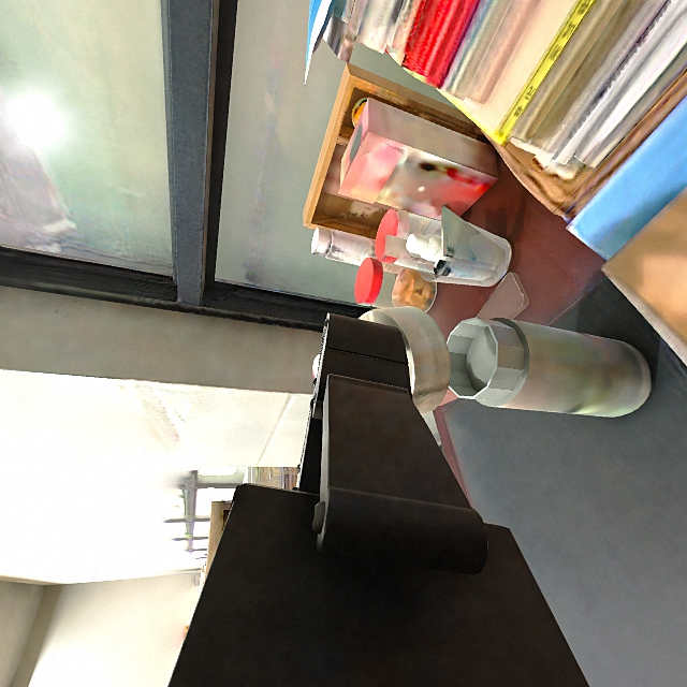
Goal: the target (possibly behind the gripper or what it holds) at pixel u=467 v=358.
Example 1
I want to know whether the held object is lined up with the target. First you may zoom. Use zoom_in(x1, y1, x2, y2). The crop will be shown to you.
zoom_in(290, 190, 610, 510)
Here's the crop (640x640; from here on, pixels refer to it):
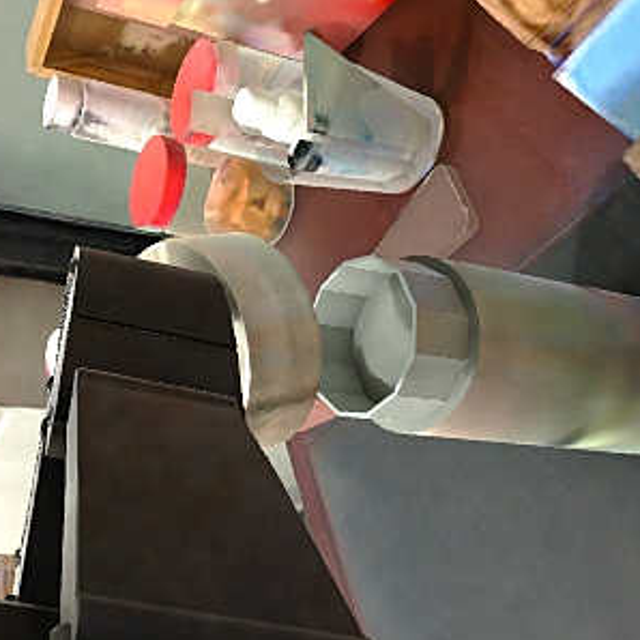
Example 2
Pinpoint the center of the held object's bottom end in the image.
x=236, y=341
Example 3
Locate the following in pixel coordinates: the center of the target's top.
x=354, y=336
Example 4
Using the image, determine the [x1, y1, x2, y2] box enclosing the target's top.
[305, 255, 416, 417]
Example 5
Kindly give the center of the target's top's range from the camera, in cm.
24.3 cm
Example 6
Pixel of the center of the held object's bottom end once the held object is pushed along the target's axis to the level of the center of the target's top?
x=391, y=361
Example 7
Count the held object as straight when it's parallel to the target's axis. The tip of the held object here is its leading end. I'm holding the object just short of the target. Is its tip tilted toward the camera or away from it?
Away from the camera.
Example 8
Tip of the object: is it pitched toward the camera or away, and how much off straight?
Away, 13.3°
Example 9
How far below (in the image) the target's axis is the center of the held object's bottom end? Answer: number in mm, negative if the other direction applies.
6.5
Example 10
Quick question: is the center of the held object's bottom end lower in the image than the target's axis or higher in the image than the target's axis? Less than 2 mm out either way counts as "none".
Lower
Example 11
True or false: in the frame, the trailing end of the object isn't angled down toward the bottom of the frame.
False
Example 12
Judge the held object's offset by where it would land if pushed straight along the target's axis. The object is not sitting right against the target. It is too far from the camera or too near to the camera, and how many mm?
Too near to the camera, by 18.5 mm.
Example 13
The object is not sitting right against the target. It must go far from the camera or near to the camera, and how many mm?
Far from the camera, by 18.5 mm.
